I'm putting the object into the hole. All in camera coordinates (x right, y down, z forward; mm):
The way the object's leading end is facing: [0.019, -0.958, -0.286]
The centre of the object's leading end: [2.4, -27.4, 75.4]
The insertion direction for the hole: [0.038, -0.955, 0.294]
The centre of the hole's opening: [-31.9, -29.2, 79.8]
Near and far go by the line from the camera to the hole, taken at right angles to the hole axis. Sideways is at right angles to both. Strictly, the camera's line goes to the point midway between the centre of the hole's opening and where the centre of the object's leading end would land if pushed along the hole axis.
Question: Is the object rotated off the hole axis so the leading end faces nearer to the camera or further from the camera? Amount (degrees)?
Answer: nearer, 33 deg
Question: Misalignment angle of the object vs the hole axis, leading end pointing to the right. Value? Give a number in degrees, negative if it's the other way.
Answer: -9
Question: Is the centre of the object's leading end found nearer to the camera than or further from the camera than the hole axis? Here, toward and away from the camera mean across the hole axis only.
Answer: nearer
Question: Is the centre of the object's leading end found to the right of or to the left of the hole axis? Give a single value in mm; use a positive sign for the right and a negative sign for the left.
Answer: 32.5
